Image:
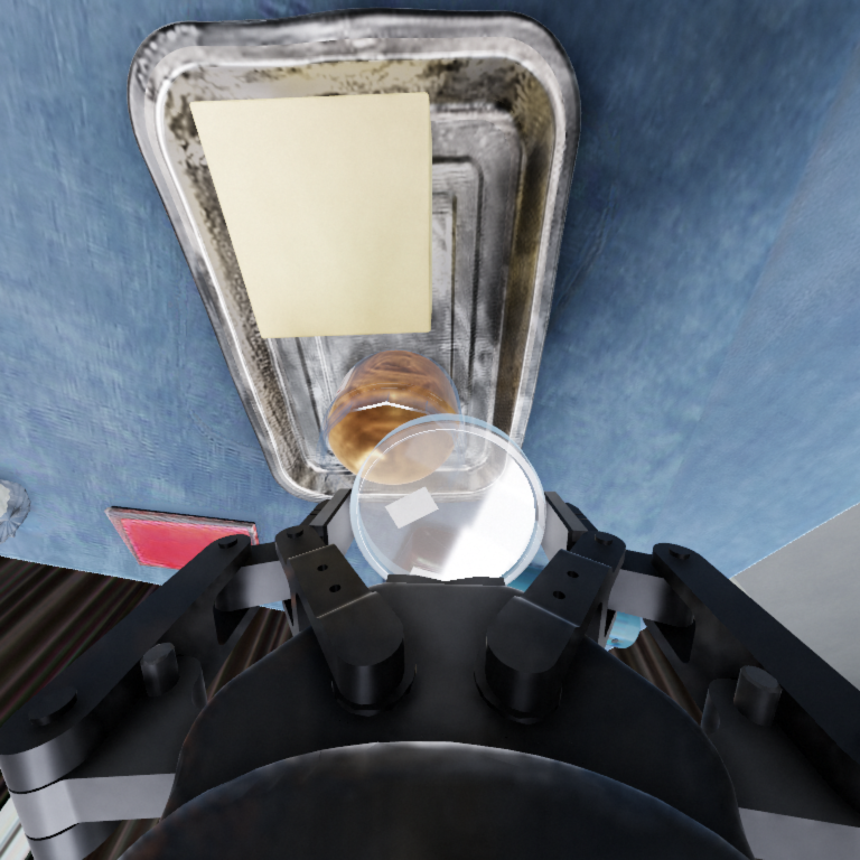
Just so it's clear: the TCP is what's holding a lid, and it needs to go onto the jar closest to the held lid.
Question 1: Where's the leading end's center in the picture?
[446, 502]
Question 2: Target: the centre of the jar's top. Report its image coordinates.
[391, 465]
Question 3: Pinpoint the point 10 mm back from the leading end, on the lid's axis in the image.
[446, 512]
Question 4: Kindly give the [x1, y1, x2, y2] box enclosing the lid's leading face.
[358, 414, 537, 580]
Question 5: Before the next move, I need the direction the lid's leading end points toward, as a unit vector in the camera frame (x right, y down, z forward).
[0.06, -0.21, 0.97]
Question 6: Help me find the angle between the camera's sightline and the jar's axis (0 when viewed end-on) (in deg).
40
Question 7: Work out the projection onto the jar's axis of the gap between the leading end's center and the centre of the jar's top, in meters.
0.0267
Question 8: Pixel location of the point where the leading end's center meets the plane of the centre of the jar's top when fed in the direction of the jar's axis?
[444, 465]
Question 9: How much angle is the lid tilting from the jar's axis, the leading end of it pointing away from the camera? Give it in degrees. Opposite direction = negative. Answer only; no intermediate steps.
21
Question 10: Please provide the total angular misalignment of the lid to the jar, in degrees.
21
